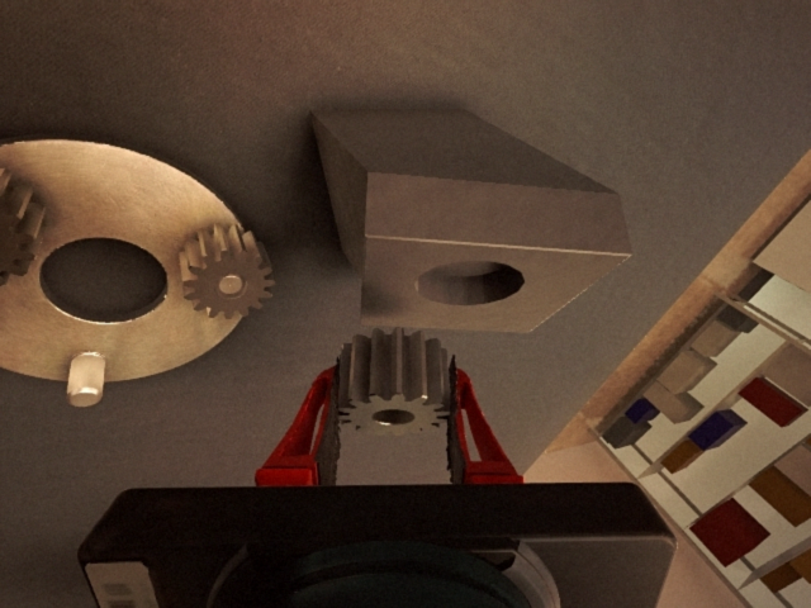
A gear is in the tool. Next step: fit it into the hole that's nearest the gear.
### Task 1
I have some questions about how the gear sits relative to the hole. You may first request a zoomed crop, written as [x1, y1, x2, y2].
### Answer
[170, 90, 540, 460]
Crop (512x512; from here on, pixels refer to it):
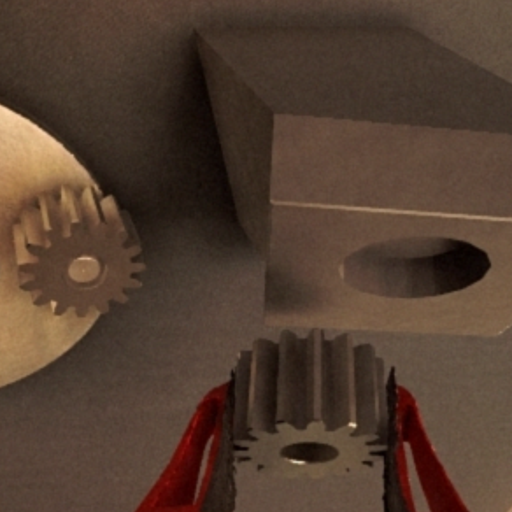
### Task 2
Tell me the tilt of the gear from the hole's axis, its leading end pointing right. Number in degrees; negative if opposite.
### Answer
-2
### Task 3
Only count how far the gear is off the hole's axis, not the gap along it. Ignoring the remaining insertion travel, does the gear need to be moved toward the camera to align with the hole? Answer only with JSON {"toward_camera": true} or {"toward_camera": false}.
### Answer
{"toward_camera": false}
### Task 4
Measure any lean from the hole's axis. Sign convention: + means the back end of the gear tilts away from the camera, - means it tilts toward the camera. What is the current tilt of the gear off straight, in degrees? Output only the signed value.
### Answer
-14
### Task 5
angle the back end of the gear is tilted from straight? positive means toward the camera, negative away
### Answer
+14°
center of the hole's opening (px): (413, 271)
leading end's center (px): (309, 367)
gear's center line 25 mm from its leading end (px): (309, 451)
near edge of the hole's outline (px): (420, 236)
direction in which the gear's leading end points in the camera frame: [-0.01, -0.81, 0.58]
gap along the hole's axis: 31 mm
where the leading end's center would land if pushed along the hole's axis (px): (312, 269)
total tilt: 14°
